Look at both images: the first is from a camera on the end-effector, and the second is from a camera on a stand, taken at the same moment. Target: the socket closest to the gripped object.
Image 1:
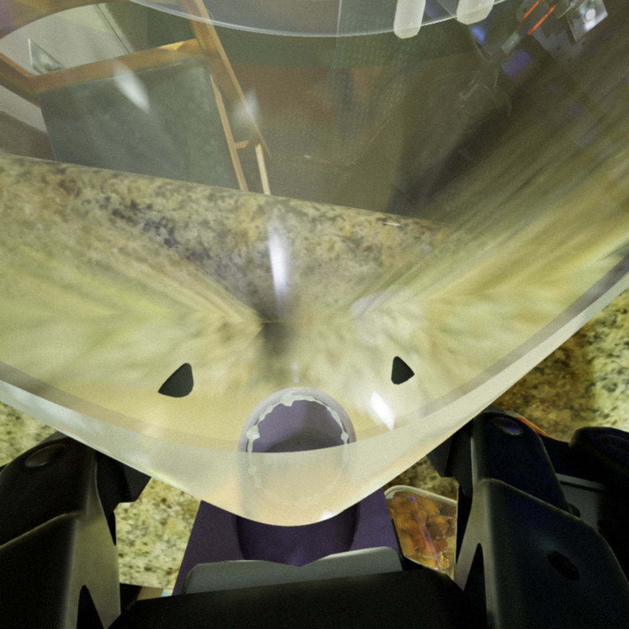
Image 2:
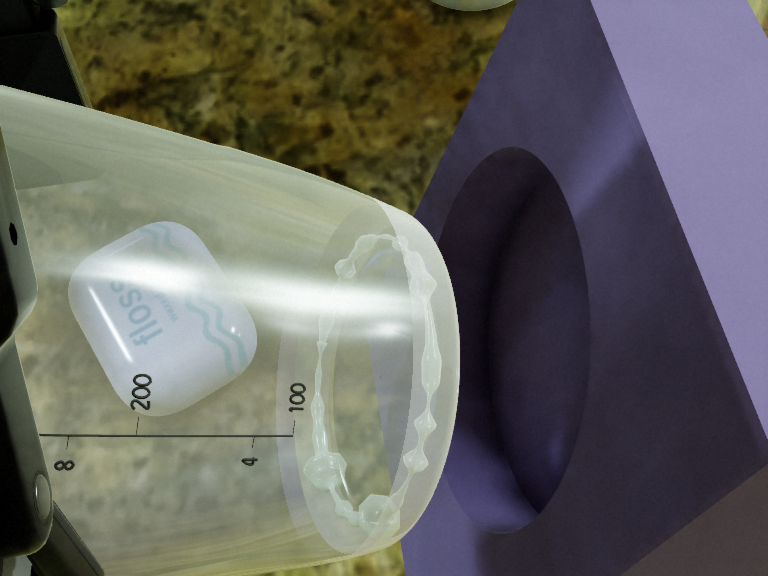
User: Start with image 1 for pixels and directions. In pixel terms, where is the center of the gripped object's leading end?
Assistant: (298, 444)

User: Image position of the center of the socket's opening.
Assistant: (297, 487)

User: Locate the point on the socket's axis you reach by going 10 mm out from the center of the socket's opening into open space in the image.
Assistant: (297, 480)

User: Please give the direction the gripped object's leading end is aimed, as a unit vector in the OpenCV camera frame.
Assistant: [-0.03, 0.77, 0.64]

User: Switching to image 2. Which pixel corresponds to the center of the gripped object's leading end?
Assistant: (388, 379)

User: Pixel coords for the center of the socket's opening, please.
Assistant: (492, 339)

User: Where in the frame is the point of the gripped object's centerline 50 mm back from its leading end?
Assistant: (137, 359)

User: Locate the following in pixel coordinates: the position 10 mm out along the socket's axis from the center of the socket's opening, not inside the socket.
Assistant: (444, 337)

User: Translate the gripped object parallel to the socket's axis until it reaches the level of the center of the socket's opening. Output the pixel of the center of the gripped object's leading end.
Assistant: (462, 380)

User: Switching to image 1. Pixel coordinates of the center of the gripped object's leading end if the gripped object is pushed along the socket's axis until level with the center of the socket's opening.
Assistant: (298, 456)

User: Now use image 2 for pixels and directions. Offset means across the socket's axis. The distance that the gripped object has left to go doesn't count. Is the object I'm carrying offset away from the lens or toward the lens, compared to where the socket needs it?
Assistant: It's offset away from the lens.

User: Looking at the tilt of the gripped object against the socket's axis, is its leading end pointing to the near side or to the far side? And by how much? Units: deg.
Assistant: far side, 6°

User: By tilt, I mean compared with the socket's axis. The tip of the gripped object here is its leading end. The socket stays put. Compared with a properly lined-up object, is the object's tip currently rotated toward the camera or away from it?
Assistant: The tip is rotated 6° away from the camera.

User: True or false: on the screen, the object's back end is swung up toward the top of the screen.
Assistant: True

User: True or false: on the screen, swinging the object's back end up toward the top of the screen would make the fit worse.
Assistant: True

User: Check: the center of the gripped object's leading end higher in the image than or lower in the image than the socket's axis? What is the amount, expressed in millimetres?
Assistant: lower, 8.4 mm

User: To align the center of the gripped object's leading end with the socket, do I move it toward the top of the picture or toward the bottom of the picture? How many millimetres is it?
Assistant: up, 8.4 mm

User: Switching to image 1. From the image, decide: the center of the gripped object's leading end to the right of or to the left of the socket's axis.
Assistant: right
